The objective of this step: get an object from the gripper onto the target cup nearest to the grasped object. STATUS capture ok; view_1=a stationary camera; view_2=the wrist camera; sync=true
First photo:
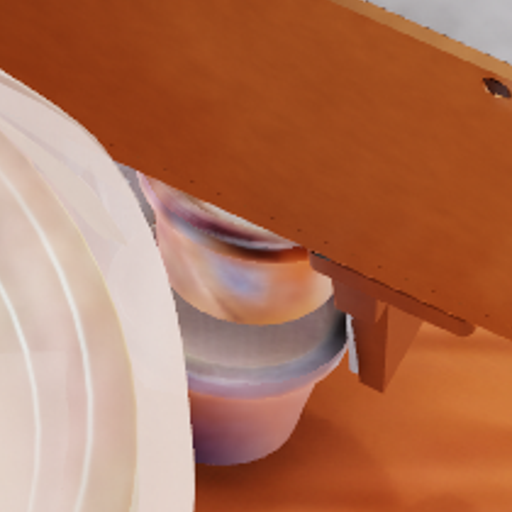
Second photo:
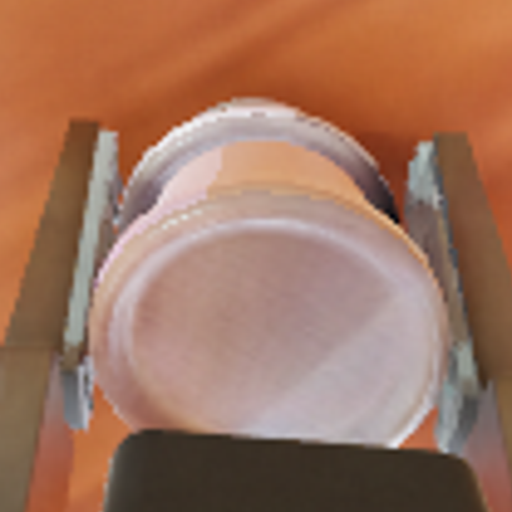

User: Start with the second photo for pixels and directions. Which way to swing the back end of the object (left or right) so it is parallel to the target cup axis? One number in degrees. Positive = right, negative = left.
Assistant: +1

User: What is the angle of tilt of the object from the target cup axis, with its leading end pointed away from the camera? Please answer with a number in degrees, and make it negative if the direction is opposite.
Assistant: -6

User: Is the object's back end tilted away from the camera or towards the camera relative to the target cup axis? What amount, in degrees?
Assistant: away, 6 deg

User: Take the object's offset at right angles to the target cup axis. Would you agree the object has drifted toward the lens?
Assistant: Yes

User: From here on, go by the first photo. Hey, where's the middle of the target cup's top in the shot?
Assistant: [232, 293]

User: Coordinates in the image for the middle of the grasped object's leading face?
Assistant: [249, 261]

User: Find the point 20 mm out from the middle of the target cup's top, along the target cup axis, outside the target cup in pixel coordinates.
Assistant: [251, 201]

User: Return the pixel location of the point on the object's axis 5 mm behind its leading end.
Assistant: [253, 240]

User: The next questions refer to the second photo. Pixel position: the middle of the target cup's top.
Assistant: [257, 250]

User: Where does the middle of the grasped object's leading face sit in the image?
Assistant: [260, 233]

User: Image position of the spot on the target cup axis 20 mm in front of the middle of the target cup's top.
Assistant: [261, 324]

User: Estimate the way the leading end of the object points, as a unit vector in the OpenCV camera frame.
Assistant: [0.12, -0.37, 0.92]

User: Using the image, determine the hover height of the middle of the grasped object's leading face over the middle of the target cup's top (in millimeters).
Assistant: 3.8 mm

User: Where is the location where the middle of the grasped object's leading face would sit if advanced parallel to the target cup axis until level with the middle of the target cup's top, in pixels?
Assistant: [259, 222]

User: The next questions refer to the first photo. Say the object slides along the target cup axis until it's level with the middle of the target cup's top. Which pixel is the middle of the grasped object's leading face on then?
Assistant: [246, 278]

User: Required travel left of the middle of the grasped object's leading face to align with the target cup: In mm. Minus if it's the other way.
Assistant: +1.8

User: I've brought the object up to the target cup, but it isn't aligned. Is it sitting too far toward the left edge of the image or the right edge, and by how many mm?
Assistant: The right edge, 1.8 mm
